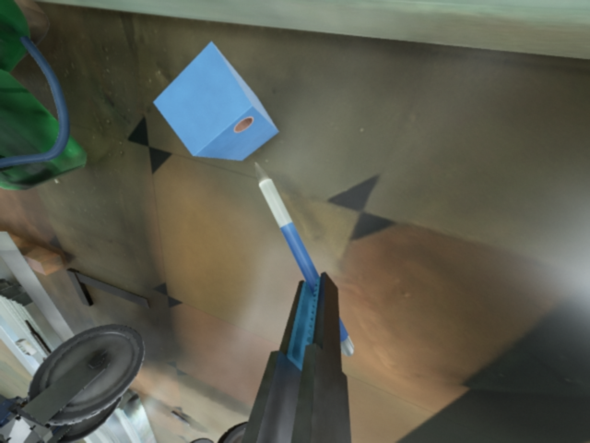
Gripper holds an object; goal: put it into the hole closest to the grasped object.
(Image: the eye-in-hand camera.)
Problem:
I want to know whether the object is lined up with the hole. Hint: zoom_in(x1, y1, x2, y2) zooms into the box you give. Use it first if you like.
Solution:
zoom_in(150, 100, 270, 220)
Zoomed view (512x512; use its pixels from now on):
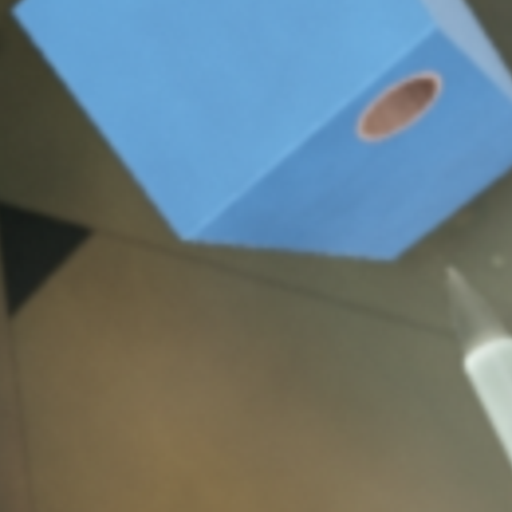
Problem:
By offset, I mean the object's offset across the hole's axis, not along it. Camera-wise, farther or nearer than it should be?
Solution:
Nearer
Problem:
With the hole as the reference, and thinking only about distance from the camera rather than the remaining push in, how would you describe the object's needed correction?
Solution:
Further from the camera
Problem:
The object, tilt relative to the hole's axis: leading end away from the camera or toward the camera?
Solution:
away
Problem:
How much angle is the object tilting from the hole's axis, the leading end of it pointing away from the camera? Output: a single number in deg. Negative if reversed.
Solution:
16
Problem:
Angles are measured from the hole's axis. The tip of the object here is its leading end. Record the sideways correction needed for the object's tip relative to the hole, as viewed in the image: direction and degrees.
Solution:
Left, 7°
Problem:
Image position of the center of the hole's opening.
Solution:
(399, 107)
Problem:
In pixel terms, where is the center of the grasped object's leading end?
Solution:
(448, 268)
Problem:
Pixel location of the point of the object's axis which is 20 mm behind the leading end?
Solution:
(498, 368)
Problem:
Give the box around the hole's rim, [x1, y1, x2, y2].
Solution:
[361, 77, 436, 136]
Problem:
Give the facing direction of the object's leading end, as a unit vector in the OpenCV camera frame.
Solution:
[-0.45, -0.89, 0.08]
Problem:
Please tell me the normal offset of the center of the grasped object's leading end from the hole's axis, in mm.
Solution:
10 mm
